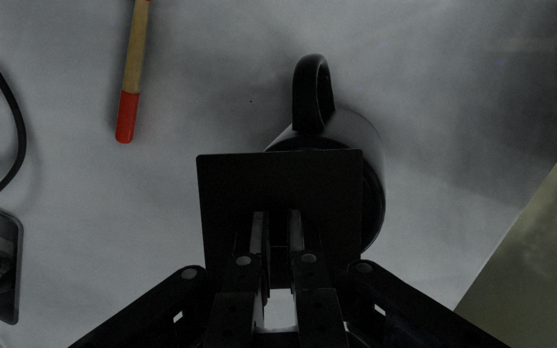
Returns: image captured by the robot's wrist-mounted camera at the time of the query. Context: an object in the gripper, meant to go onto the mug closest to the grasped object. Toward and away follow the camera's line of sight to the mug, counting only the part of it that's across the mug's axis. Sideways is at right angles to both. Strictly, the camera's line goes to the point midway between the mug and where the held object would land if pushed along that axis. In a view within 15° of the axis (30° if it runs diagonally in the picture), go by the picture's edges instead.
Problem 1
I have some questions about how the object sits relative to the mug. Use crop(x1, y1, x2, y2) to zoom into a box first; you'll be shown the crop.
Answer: crop(190, 78, 460, 348)
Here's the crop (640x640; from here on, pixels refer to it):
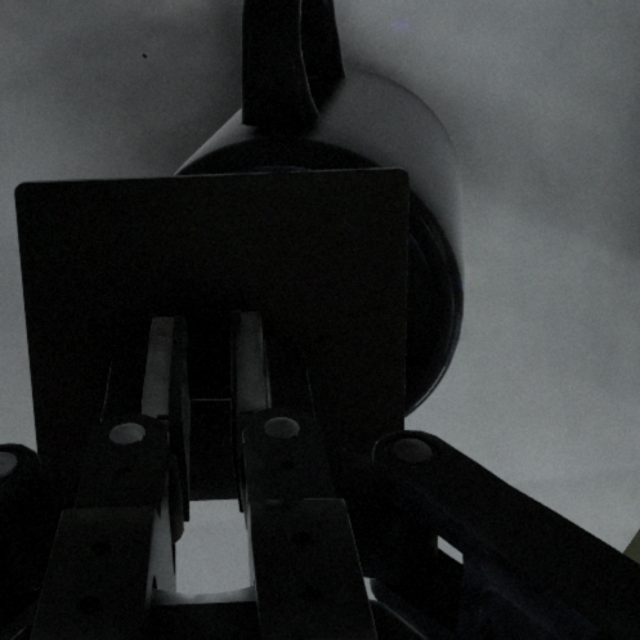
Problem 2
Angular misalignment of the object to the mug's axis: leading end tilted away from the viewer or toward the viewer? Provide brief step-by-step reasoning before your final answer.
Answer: Leading end at [217, 355]
10 mm back along its center line: [219, 375]
If it were straight, that would be at [205, 379]
The difference has a component of 8.4 px toward the viewer
At about 4.3 px/mm, that's 8.4 / 4.3 = 2.0 mm
Its tail end leans asin(2.0 / 10) = 12° that way, so its leading end points away from the viewer
Final answer: away
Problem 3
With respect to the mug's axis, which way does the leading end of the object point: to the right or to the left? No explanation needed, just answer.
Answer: left
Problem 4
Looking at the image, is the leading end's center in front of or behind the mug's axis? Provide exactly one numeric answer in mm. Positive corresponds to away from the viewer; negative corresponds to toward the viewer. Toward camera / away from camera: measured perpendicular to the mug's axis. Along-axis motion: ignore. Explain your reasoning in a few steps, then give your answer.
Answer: Leading end at [217, 355], mug at [286, 306]
Gap along the axis ≈ 35.6 mm
Pushed straight on, it lands at [253, 288]
Its miss has a component of 2.0 px toward the viewer
Scale that way ≈ 3.68 px/mm
Offset = 2.0 / 3.68 = 0.5 mm
Final answer: -0.5
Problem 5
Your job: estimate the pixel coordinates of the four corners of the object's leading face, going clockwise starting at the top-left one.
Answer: [14, 181], [406, 166], [400, 513], [46, 527]
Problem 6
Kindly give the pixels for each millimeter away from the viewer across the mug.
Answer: 3.7
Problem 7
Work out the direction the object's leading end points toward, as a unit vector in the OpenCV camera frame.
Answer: [-0.02, -0.25, 0.97]
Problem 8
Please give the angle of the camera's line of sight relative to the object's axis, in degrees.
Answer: 22
